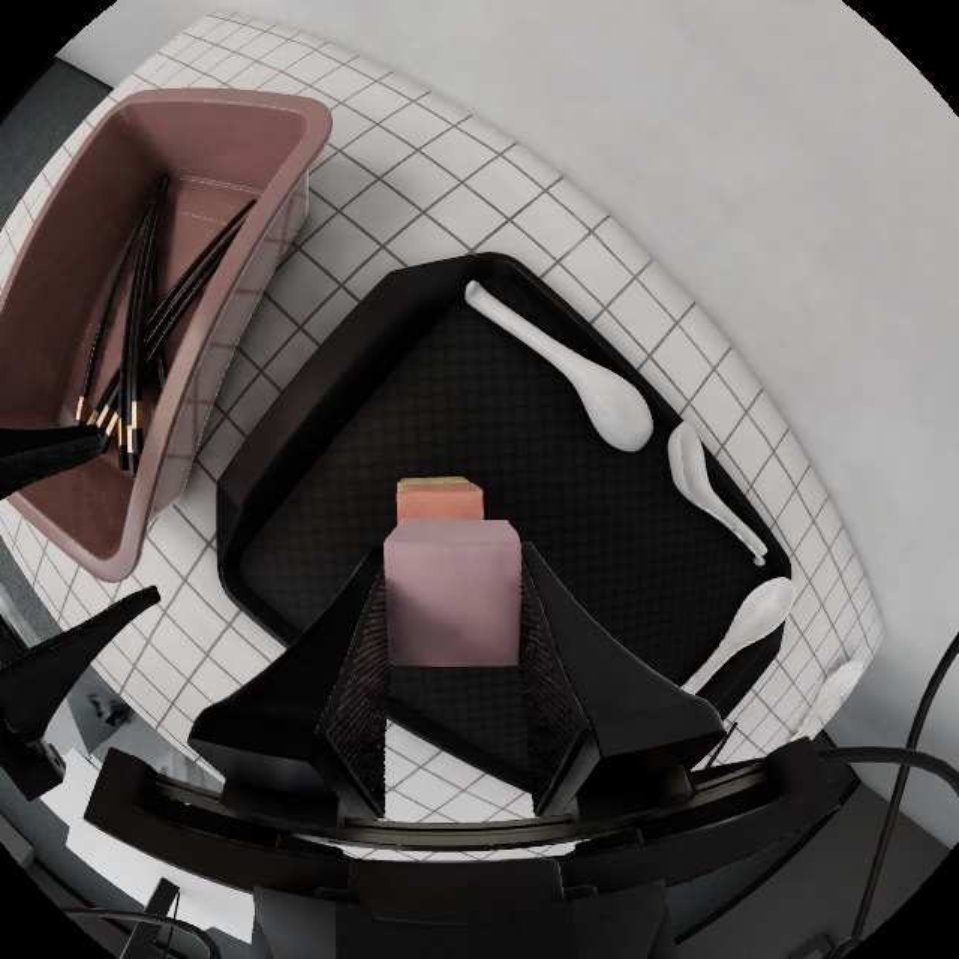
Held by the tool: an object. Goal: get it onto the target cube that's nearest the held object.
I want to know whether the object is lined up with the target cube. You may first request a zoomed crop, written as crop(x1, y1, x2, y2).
crop(340, 450, 550, 660)
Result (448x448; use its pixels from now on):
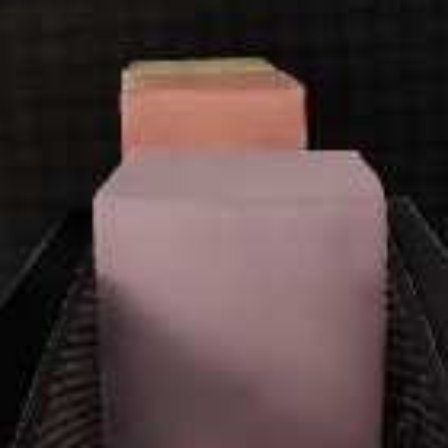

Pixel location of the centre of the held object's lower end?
(244, 258)

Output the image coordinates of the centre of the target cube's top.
(215, 180)

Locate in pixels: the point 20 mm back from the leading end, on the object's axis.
(243, 301)

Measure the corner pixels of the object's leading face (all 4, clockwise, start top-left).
(130, 147), (358, 149), (352, 359), (135, 358)

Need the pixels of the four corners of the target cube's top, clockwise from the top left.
(119, 90), (306, 84), (309, 264), (129, 272)

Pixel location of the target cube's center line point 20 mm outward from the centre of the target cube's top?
(218, 205)

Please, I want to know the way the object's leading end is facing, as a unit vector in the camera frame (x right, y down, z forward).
[-0.05, -0.07, 1.00]

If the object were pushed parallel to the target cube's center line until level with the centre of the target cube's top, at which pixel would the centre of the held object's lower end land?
(234, 208)

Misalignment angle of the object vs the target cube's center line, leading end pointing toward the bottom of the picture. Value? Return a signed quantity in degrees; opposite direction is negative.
+1

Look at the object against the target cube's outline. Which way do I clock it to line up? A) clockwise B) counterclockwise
B

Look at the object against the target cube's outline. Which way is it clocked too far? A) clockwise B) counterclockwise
A

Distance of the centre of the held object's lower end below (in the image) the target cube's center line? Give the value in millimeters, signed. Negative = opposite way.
+5.4

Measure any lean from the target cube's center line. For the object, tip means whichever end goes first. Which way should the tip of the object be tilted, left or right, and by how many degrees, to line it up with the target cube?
Left, 4 degrees

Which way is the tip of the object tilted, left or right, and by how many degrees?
Right, 4 degrees
